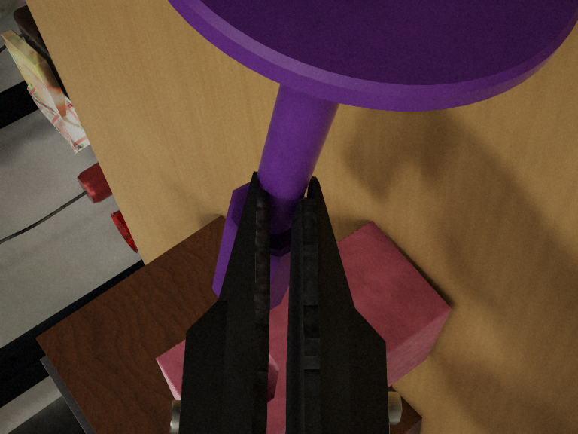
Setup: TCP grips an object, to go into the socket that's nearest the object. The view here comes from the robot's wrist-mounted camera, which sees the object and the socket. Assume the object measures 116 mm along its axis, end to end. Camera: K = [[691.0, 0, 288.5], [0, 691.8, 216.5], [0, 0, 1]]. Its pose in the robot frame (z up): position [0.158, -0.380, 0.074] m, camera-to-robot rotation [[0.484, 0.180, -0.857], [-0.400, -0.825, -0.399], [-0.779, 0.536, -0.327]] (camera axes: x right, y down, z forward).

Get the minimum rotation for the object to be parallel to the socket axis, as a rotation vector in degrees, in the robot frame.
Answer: [4, -3, 9]
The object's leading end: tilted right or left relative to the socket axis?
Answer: Left
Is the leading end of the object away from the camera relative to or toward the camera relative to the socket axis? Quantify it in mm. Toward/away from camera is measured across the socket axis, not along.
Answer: 13 mm away
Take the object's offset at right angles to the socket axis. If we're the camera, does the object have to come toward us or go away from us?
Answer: toward us
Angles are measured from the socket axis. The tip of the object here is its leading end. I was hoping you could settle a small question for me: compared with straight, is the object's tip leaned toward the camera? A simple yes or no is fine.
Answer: No
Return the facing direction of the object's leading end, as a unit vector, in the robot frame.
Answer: [-0.75, -0.66, 0.09]
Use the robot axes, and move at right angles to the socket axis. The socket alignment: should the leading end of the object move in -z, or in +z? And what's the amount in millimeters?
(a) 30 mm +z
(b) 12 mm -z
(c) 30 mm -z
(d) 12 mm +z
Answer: d
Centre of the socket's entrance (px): (239, 376)
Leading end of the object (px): (248, 284)
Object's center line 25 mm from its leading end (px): (261, 243)
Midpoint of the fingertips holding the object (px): (283, 169)
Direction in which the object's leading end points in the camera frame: [-0.17, 0.46, 0.87]
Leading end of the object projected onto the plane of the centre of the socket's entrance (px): (253, 330)
